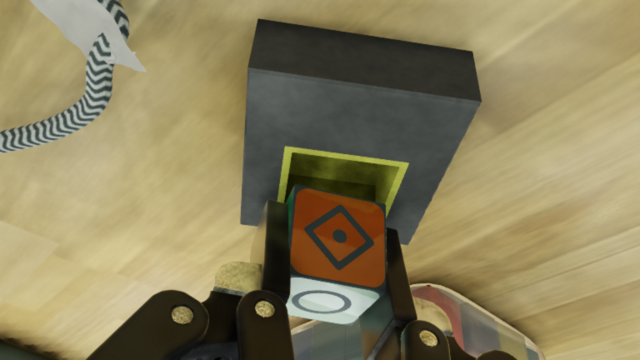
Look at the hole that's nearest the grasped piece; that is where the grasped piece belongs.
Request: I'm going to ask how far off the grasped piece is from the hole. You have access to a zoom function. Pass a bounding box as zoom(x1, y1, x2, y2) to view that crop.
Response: zoom(180, 90, 450, 360)
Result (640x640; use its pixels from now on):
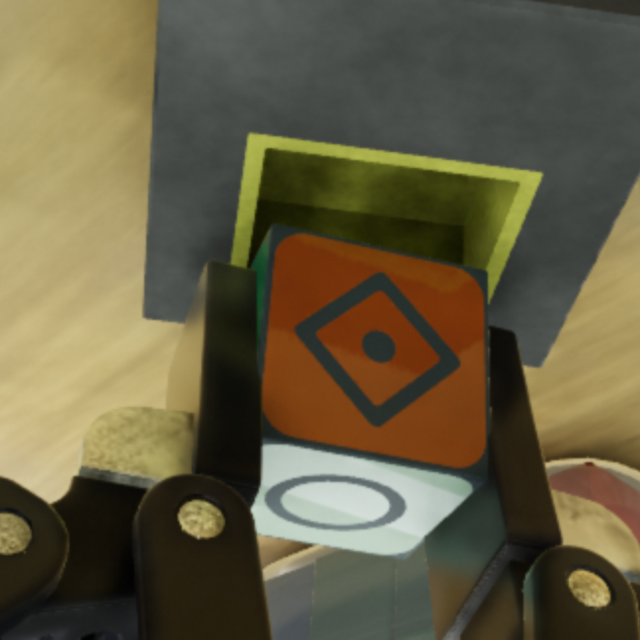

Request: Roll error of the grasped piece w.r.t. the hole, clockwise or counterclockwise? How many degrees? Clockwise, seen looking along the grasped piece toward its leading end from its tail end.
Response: Clockwise, 10 degrees

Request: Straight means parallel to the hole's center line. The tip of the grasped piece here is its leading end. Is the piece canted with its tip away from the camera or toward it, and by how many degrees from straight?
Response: Tip toward the camera, 3°

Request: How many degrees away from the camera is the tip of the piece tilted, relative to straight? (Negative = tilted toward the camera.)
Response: -3°

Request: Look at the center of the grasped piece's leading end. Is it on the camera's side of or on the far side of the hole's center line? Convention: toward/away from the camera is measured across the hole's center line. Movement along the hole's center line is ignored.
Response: Far side

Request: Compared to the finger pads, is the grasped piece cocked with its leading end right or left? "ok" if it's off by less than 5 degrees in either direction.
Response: ok

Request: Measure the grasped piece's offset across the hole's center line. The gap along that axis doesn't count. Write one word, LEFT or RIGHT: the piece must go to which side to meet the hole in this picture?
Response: RIGHT

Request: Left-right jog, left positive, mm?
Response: -3.1 mm

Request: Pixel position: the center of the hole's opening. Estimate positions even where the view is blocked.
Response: (372, 241)

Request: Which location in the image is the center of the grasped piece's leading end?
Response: (346, 301)

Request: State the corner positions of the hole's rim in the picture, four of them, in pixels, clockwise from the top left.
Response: (265, 147), (521, 182), (464, 322), (242, 294)

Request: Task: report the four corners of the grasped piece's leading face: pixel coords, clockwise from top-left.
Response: (272, 221), (488, 269), (409, 368), (217, 329)

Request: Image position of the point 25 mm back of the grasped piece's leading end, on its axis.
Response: (337, 472)

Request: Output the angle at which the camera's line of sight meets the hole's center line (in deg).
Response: 53 degrees

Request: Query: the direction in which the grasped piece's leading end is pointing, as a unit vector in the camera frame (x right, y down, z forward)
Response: [0.05, -0.82, 0.57]

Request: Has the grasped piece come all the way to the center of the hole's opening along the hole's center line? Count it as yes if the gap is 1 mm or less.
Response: No

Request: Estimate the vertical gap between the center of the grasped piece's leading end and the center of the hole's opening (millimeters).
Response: 3.9 mm

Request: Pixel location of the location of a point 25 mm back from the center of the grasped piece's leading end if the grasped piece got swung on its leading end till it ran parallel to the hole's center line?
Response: (337, 466)

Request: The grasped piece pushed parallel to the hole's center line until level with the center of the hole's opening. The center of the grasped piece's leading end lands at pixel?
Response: (348, 277)

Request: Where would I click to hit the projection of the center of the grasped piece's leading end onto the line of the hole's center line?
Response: (371, 265)
